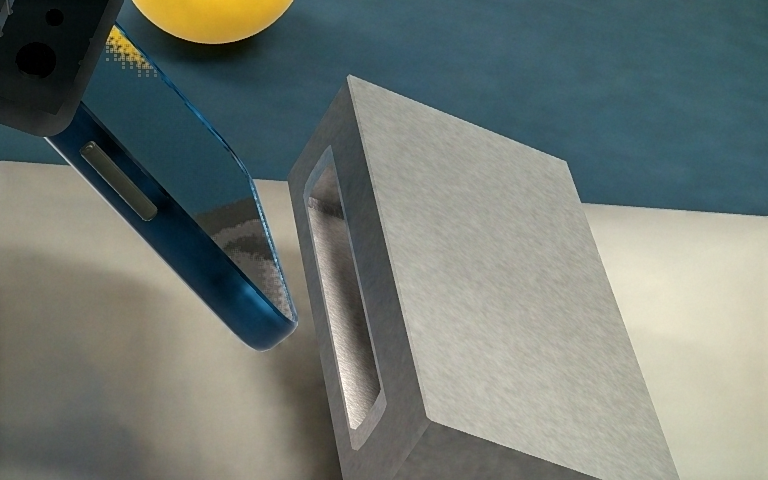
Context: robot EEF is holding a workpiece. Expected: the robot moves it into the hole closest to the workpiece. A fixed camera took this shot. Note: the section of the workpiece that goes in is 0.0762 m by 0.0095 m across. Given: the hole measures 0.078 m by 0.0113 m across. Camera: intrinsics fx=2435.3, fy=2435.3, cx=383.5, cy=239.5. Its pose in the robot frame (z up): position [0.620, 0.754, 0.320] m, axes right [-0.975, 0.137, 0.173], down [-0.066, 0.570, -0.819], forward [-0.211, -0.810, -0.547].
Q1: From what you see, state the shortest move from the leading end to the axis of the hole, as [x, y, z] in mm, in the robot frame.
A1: [-0.9, 3.4, 2.7]
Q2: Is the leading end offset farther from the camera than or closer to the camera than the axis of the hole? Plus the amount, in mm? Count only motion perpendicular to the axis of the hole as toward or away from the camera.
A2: 4 mm farther
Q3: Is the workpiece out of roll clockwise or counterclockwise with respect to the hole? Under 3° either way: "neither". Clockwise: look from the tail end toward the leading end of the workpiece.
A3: Counterclockwise
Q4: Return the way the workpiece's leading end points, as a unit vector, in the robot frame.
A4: [-0.72, 0.08, -0.69]
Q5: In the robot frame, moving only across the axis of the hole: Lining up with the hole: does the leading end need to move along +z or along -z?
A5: +z
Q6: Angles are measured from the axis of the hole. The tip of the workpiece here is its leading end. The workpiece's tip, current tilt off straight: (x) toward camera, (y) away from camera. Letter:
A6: y
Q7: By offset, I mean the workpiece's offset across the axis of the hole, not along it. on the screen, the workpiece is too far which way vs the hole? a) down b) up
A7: a
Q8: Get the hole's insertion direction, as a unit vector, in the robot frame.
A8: [-0.95, 0.00, -0.32]
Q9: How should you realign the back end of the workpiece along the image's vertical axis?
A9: Tilt it down
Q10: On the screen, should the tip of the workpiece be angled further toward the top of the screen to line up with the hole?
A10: Yes
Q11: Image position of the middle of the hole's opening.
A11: [341, 289]
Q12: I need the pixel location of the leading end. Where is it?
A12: [260, 263]
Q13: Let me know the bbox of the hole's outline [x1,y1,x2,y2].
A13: [306, 158, 381, 436]
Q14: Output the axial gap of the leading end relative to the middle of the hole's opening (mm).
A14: 16
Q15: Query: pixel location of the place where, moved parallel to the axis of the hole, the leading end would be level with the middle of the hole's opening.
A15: [332, 289]
